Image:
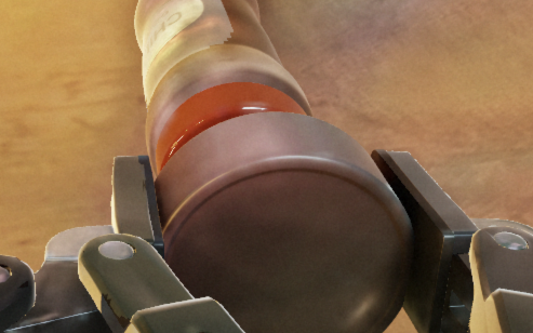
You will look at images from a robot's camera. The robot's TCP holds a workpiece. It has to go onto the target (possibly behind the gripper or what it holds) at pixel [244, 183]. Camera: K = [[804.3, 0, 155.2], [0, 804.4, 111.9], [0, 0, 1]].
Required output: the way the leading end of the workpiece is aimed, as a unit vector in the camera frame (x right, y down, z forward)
[-0.07, -0.42, 0.91]
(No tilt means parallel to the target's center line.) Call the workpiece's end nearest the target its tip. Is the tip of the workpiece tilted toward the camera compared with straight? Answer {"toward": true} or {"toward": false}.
{"toward": false}
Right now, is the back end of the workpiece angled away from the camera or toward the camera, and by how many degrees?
Toward the camera, 4 degrees
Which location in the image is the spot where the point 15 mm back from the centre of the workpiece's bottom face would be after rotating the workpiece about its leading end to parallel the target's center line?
(278,269)
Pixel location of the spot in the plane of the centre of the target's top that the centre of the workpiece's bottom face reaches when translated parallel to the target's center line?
(242,150)
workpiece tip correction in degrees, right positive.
2
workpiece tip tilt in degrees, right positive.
-2
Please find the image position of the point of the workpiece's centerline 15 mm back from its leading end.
(279,265)
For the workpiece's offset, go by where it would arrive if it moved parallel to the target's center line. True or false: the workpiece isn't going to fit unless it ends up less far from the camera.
False
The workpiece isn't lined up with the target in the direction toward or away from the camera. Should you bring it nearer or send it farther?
Farther
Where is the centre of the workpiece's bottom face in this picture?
(264,221)
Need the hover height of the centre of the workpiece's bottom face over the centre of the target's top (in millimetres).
27.8 mm
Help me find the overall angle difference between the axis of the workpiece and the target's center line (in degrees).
4°
